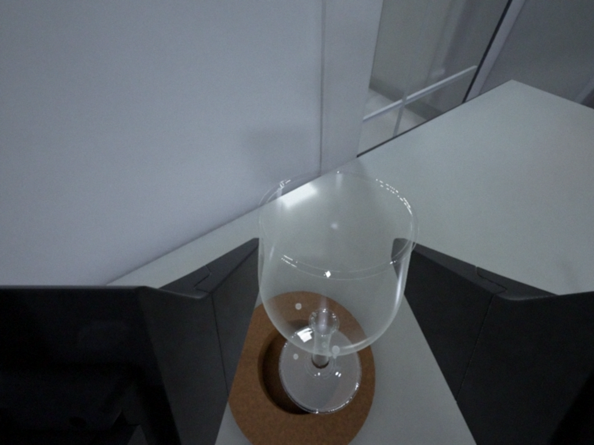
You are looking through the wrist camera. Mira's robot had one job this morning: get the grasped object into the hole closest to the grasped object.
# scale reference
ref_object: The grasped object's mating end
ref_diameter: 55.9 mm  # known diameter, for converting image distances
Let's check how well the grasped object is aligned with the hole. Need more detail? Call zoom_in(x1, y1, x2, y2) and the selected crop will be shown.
zoom_in(140, 85, 500, 445)
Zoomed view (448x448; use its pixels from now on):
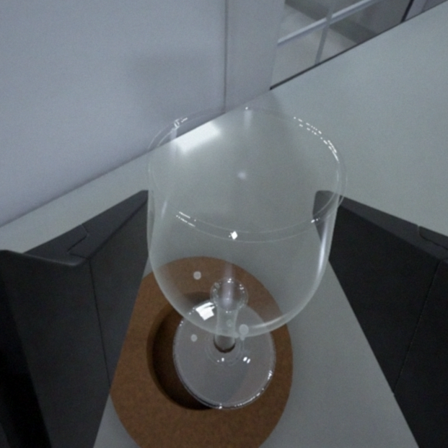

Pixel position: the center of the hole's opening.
(198, 345)

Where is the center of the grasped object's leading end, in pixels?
(223, 348)

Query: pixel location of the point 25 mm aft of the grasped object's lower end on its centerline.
(225, 330)

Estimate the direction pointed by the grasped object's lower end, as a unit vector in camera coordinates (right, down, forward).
[0.03, 0.73, 0.69]

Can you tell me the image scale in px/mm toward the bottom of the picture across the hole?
2.0

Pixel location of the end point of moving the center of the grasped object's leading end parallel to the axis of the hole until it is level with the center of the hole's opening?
(223, 349)

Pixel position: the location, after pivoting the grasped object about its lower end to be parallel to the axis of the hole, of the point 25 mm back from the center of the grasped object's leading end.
(224, 341)

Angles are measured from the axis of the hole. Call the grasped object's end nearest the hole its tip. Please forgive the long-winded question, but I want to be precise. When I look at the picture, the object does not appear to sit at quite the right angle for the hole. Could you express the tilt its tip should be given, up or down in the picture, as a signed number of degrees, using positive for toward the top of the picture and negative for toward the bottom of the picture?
+11°

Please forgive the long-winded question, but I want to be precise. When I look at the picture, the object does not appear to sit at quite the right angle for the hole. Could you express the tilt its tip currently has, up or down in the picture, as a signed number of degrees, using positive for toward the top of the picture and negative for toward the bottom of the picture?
-11°

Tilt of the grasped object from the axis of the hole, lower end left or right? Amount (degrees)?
Left, 2°

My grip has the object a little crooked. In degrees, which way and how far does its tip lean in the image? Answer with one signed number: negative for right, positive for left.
2°

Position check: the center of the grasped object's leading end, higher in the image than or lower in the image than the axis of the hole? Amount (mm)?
Lower, 2.0 mm

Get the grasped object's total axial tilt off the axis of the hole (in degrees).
11°

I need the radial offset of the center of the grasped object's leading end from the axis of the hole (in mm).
14.6 mm
